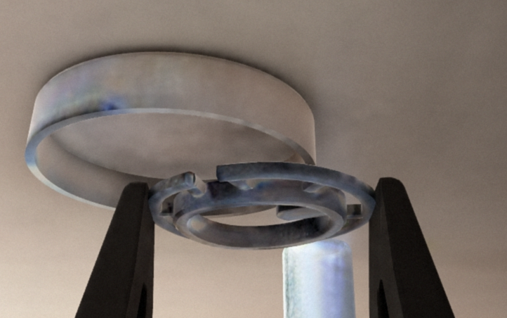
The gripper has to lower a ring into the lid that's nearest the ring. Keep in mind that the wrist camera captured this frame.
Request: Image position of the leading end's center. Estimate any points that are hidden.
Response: (256, 201)
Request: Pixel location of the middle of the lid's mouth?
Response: (172, 171)
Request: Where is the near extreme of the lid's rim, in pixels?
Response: (168, 112)
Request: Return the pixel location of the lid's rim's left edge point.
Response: (35, 165)
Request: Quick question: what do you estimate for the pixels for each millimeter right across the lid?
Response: 6.1
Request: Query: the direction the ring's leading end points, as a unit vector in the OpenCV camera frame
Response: [0.00, -0.90, 0.43]
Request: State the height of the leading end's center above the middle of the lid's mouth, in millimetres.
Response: 3
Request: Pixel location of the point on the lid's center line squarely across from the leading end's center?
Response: (170, 191)
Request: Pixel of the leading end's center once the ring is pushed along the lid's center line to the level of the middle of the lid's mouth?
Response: (257, 182)
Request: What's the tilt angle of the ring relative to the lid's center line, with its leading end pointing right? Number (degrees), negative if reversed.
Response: -1.3
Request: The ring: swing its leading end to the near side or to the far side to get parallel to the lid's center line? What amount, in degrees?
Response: 1.2° to the far side
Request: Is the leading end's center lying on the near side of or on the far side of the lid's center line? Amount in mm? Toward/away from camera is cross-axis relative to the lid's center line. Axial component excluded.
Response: 3 mm to the far side
